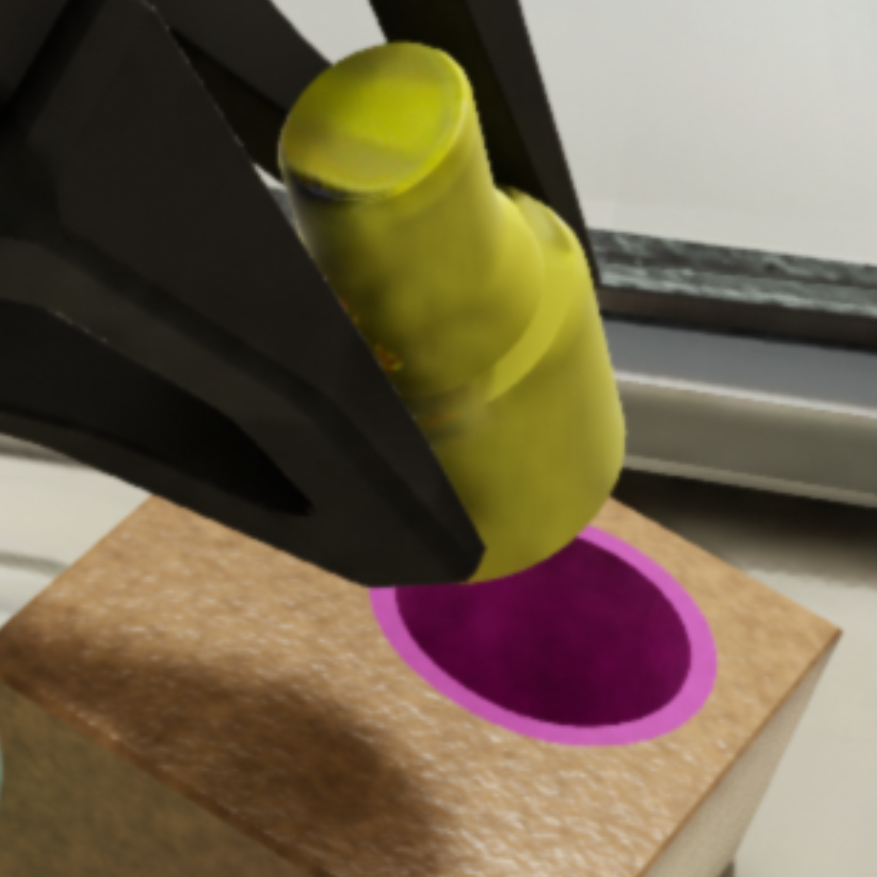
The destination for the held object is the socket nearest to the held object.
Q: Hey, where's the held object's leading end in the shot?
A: (465, 459)

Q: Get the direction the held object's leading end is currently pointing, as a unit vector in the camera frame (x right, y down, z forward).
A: [0.26, 0.55, 0.80]

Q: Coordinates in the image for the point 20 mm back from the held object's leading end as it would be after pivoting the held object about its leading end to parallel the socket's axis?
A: (529, 287)

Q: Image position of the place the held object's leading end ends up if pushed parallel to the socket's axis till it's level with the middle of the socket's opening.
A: (389, 661)

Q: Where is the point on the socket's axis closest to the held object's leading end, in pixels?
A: (624, 420)

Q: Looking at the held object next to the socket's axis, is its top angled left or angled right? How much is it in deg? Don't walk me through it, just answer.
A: 19 degrees left

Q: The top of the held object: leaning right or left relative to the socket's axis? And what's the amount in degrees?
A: 19 degrees left

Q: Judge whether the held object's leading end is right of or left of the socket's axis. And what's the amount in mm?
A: 12.2 mm left

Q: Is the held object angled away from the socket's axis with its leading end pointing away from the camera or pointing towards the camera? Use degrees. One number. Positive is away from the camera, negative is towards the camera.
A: 23

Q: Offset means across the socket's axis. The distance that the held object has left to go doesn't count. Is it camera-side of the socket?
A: Yes.
